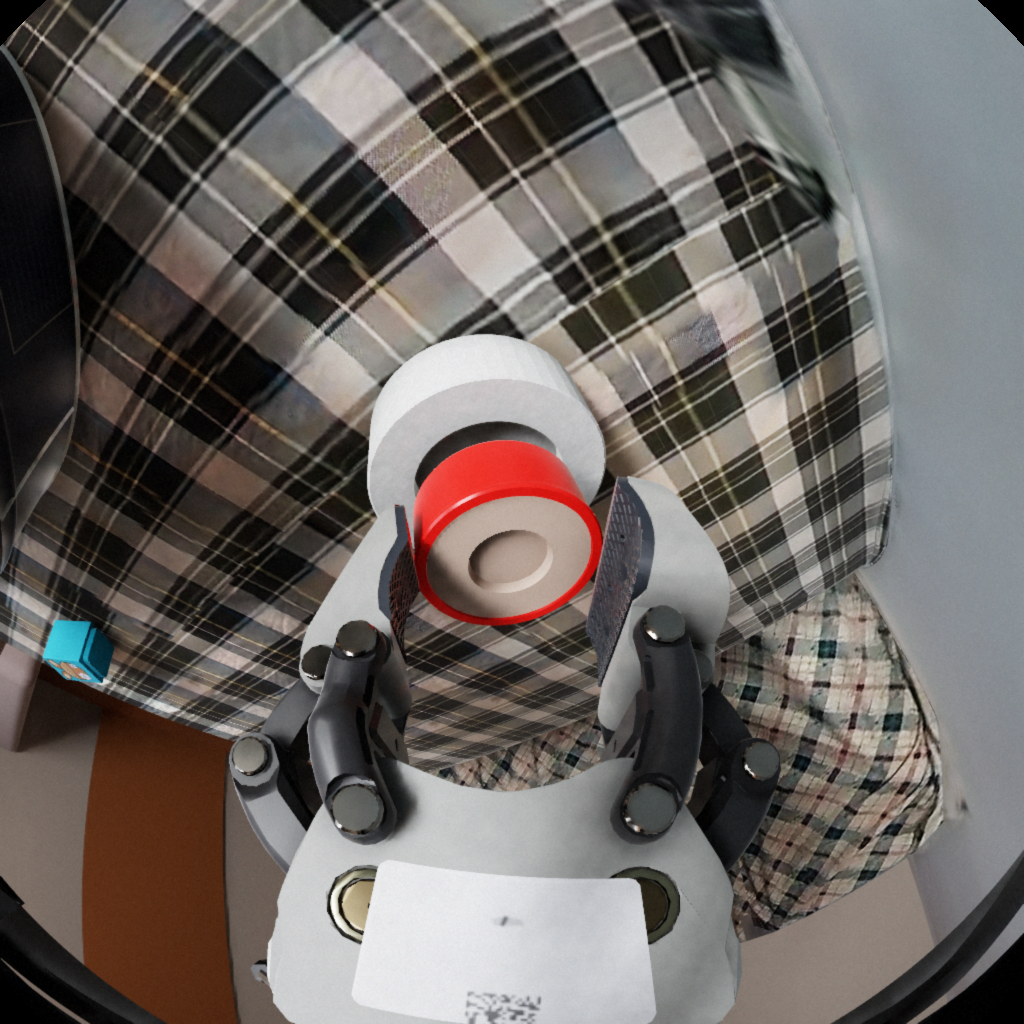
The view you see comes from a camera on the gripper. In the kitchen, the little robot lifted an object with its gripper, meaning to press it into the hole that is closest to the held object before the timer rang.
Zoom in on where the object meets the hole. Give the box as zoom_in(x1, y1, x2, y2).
zoom_in(320, 320, 640, 640)
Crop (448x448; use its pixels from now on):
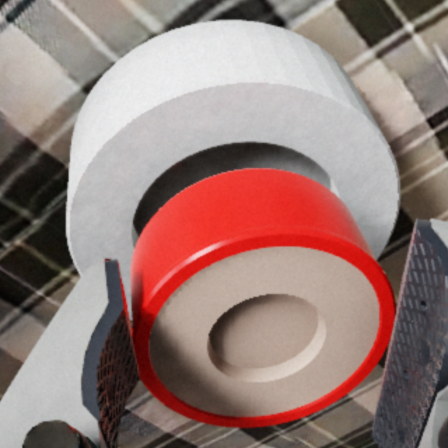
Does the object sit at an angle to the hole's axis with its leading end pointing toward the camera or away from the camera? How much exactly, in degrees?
away, 7°
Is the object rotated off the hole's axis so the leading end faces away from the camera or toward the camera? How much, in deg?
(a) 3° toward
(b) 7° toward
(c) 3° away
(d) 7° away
d
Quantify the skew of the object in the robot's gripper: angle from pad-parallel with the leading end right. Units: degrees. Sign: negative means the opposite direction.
-11
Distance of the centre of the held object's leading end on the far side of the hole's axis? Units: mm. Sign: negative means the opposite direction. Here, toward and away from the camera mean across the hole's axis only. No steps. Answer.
-5.9
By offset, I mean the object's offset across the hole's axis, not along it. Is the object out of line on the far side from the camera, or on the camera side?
On the camera side, 5.9 mm.
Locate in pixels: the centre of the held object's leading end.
[247, 267]
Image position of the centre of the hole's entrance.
[238, 230]
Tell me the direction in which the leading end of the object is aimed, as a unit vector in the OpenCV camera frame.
[-0.19, -0.61, 0.77]
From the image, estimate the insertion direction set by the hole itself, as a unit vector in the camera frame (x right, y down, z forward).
[-0.18, -0.70, 0.69]
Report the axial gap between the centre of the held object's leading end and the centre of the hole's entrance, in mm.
18.8 mm
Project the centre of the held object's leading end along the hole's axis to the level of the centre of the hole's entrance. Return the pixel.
[234, 212]
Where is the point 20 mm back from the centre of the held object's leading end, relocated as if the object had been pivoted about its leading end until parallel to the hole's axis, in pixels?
[263, 336]
